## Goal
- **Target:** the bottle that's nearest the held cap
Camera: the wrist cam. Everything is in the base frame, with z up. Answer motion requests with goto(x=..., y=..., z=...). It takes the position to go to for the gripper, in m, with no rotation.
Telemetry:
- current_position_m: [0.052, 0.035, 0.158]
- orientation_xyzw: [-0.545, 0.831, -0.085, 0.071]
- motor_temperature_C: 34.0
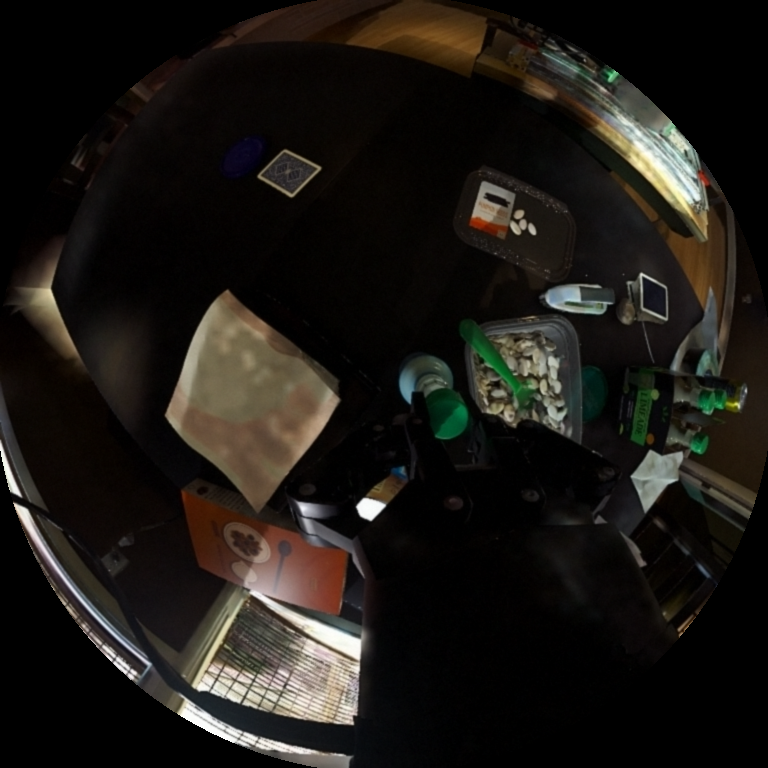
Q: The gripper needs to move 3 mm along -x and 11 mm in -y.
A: goto(x=0.049, y=0.024, z=0.158)
